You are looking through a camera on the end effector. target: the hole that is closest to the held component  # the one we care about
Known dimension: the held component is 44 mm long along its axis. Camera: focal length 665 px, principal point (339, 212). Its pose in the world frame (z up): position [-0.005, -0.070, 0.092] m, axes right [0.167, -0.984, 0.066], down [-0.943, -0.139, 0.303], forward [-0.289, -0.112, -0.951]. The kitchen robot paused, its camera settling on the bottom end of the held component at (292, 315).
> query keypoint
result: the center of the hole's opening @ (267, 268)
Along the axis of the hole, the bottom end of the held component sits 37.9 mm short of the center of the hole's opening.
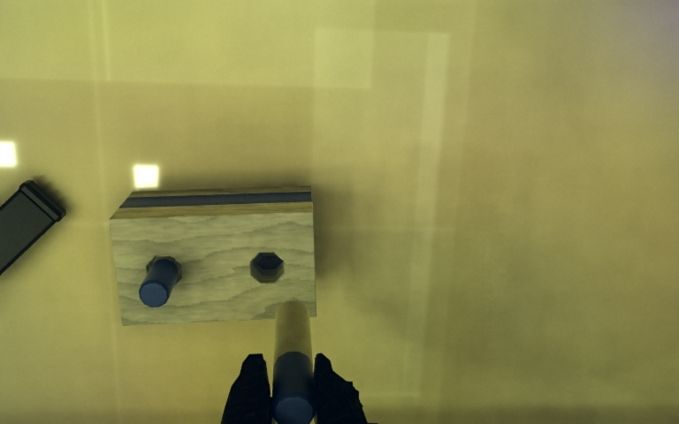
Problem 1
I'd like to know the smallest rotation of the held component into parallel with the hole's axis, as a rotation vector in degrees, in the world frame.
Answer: [0, -1, 0]
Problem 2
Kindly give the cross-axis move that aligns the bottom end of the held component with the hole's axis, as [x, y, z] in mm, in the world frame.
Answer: [-3.3, 7.6, 0.0]
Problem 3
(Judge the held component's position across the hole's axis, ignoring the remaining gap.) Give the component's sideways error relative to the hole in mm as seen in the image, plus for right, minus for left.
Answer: +7.9 mm
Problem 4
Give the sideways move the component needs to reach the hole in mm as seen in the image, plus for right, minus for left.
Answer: -7.9 mm
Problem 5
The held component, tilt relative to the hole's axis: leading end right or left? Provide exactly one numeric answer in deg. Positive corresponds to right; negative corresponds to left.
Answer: 0
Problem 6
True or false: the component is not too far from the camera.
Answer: True
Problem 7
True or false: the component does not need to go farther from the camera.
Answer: False
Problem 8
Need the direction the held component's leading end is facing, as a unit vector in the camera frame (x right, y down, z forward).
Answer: [-0.07, -0.29, 0.95]
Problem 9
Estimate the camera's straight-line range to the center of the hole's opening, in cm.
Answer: 21.1 cm
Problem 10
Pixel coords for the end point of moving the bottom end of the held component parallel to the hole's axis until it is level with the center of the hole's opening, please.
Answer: (292, 261)
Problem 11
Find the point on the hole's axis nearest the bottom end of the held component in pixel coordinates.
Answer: (261, 323)
